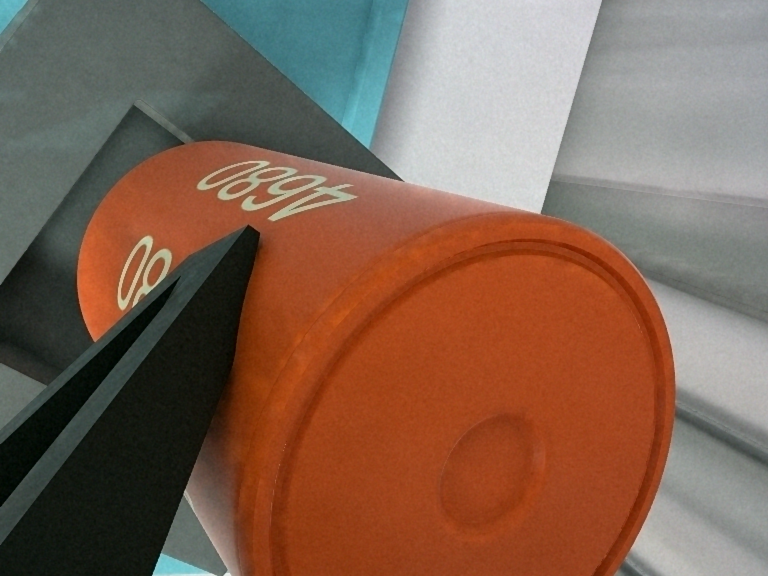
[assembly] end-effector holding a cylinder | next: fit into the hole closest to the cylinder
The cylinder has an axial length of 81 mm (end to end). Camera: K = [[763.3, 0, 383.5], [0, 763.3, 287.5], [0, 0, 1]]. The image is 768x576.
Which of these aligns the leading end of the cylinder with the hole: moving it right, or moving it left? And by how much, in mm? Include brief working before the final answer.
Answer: Leading end at (216, 273), hole at (172, 293)
Gap along the axis ≈ 8.2 mm
Pushed straight in, it lands at (203, 263)
Its miss has a component of 33.2 px right
Scale that way ≈ 5.43 px/mm
Offset = 33.2 / 5.43 = 6.1 mm
Final answer: left, 6.1 mm

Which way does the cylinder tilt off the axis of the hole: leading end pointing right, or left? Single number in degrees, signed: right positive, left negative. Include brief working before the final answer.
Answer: Leading end at (216, 273)
50 mm back along its center line: (342, 364)
If it were straight, that would be at (335, 365)
The difference has a component of 6.4 px right
At about 7.58 px/mm, that's 6.4 / 7.58 = 0.8 mm
Its tail end leans asin(0.8 / 50) = 1° that way, so its leading end points left
Final answer: -1

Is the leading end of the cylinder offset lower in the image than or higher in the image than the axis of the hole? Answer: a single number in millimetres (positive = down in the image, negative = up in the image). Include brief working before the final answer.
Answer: Leading end at (216, 273), hole at (172, 293)
Gap along the axis ≈ 8.2 mm
Pushed straight in, it lands at (203, 263)
Its miss has a component of 26.0 px up in the image
Scale that way ≈ 5.23 px/mm
Offset = 26.0 / 5.23 = 5.0 mm
Final answer: -5.0
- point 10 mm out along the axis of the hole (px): (186, 307)
